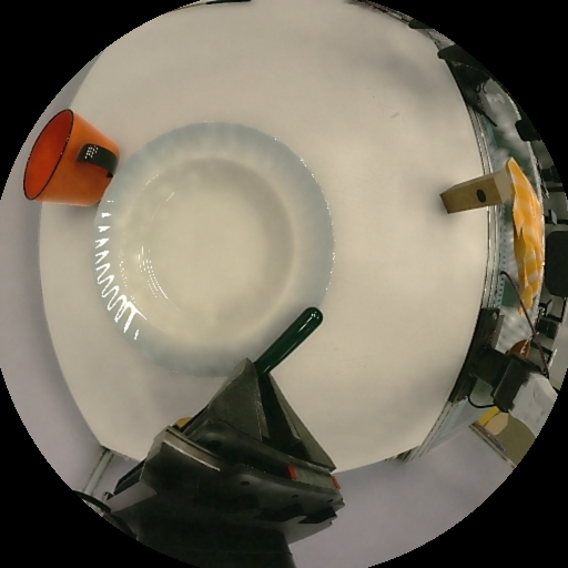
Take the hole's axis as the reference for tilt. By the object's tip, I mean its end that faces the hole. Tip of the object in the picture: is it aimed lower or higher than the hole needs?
higher
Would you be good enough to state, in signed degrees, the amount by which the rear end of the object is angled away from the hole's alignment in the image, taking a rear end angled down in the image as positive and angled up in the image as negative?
+15°
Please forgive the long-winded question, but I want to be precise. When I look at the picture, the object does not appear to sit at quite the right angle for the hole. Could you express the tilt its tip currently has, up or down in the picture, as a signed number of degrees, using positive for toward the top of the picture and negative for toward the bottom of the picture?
+15°
